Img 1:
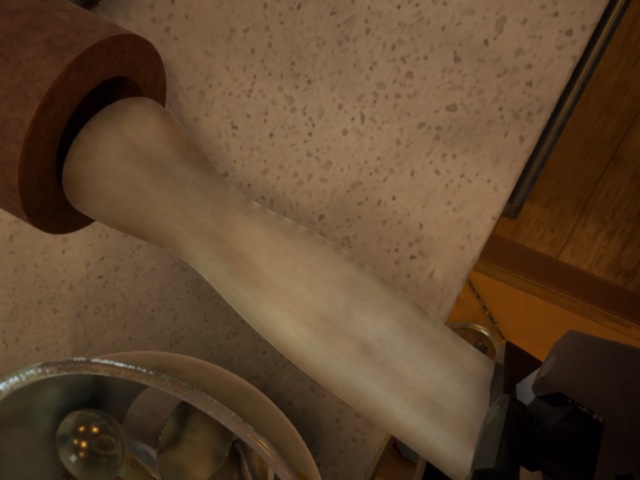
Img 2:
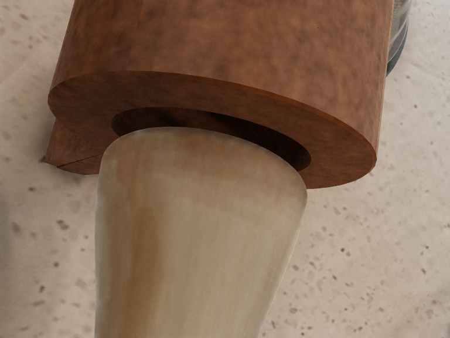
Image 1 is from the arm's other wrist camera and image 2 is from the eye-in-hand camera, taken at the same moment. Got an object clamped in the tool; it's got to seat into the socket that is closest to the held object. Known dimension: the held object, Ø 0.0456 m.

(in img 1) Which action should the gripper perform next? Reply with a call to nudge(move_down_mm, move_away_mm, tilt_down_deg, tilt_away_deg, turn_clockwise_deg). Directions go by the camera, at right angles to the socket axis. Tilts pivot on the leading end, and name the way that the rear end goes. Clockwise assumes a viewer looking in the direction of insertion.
nudge(-2.5, 2.8, -8, 8, 0)
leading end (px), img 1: (114, 153)
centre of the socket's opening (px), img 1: (104, 139)
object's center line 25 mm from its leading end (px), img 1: (166, 191)
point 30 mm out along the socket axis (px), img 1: (177, 177)
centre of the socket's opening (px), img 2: (210, 146)
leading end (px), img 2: (206, 171)
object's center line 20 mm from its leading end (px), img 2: (189, 257)
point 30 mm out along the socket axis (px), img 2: (186, 274)
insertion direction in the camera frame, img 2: [0.18, -0.95, 0.25]
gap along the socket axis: 7.1 mm
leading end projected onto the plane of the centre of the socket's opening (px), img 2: (211, 142)
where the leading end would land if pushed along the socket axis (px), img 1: (96, 144)

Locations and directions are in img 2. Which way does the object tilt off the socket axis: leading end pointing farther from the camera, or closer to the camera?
farther
